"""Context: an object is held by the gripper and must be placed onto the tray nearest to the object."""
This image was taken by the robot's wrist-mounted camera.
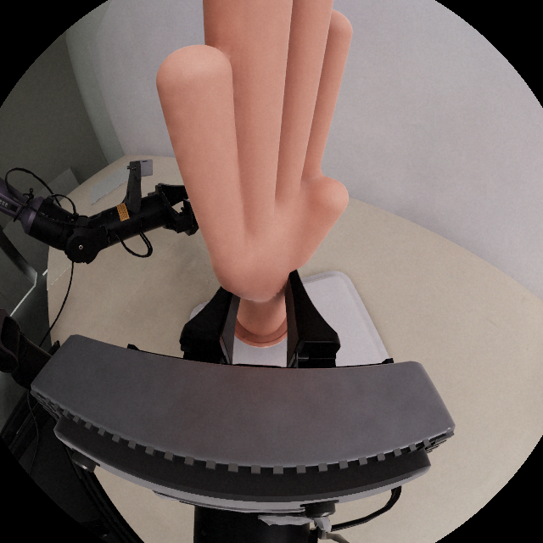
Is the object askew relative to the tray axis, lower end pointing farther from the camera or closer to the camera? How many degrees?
farther, 17 deg
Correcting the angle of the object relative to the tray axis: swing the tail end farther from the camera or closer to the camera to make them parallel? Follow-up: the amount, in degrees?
farther, 17 deg
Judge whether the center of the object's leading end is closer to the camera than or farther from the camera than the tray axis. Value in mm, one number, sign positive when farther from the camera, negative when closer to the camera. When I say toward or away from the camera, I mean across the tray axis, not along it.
+21
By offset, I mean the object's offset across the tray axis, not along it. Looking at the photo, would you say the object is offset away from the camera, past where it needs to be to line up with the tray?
Yes
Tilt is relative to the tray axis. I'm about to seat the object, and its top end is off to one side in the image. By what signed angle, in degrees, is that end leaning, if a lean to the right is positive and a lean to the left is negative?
4°
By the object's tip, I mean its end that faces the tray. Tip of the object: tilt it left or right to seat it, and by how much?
Right by 4°
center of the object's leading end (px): (261, 315)
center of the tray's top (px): (280, 339)
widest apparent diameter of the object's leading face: 65 px
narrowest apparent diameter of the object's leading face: 63 px
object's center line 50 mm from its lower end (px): (260, 303)
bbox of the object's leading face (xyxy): [229, 284, 294, 348]
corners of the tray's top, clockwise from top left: (196, 308), (338, 273), (384, 368), (204, 415)
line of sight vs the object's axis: 13 deg
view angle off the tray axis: 22 deg
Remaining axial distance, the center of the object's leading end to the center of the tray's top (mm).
Unclear at this size: probably 30 to 58 mm. A closer look would settle it.
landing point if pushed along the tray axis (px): (266, 328)
